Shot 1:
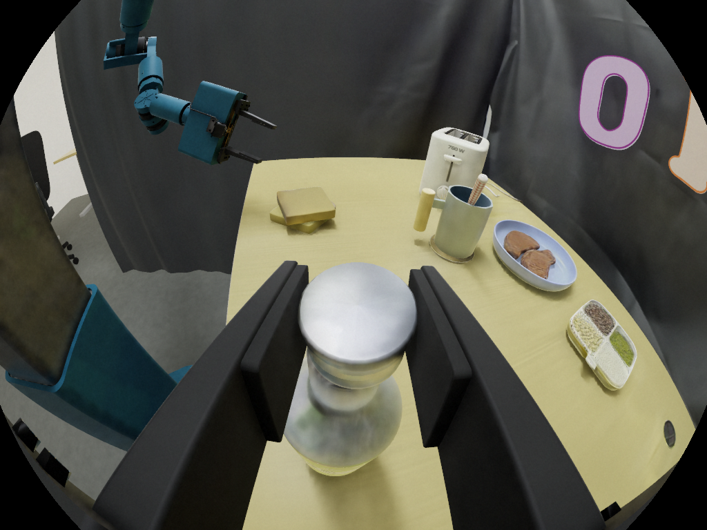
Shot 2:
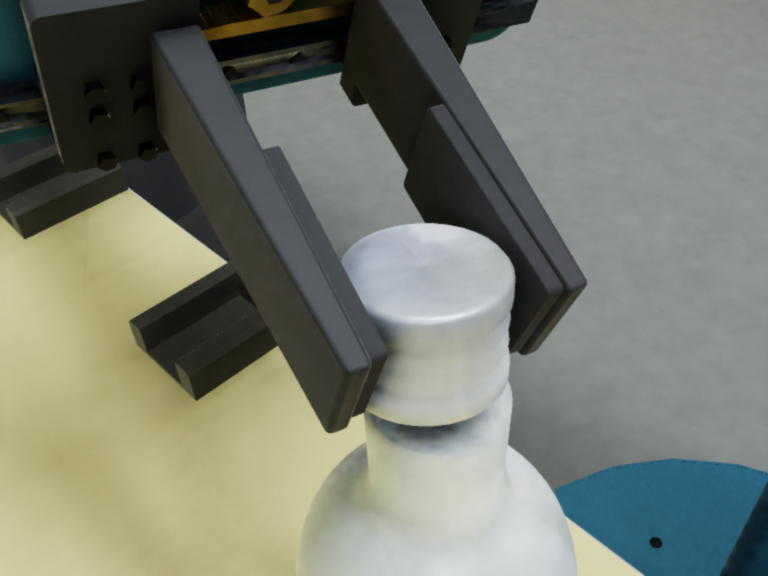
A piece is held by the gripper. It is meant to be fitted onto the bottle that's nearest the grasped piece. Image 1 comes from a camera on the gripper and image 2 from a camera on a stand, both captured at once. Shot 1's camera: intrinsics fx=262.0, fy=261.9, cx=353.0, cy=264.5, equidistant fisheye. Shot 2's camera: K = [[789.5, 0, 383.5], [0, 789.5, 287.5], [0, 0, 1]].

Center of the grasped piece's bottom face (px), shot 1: (356, 344)
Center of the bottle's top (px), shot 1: (348, 352)
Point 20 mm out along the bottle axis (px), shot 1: (353, 315)
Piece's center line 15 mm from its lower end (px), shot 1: (357, 320)
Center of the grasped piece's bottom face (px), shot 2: (425, 372)
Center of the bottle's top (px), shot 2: (437, 395)
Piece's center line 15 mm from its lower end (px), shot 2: (424, 302)
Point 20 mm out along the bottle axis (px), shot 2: (437, 316)
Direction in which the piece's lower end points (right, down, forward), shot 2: [0.04, 0.83, 0.56]
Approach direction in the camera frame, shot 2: [0.04, 0.74, 0.68]
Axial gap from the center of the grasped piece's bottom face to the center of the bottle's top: 7 mm
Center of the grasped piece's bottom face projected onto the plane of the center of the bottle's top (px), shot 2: (425, 396)
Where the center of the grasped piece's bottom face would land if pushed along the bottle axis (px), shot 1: (354, 354)
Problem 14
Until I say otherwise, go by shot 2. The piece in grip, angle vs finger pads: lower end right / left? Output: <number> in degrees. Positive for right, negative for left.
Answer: -0.1
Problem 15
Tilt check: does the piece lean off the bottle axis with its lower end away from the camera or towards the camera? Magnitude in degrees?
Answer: 8.3° towards
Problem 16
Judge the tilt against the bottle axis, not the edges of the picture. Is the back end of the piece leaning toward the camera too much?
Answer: No
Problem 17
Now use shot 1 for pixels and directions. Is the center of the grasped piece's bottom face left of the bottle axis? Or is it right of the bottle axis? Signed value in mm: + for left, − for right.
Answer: -2
